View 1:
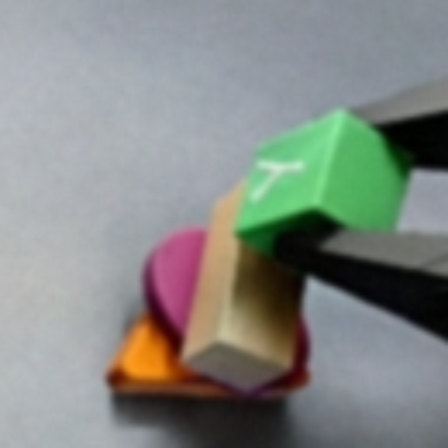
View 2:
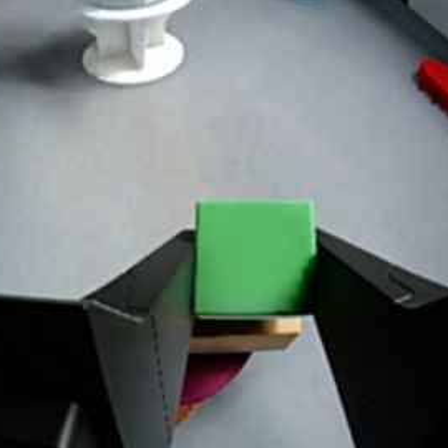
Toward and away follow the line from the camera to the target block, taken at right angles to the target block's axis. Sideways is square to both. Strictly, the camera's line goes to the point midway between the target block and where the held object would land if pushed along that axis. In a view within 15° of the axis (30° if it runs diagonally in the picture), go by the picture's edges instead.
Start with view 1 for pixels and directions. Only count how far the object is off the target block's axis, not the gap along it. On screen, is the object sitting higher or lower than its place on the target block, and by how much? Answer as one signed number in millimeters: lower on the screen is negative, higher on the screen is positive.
+12.4 mm
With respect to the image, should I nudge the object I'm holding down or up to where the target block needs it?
down
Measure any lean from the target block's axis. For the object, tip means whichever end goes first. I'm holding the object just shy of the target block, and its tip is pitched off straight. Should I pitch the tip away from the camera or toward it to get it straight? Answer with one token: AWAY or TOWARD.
AWAY
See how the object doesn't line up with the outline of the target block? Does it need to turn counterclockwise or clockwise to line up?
counterclockwise
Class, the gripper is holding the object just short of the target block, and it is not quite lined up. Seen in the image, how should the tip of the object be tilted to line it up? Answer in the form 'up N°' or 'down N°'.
down 17°
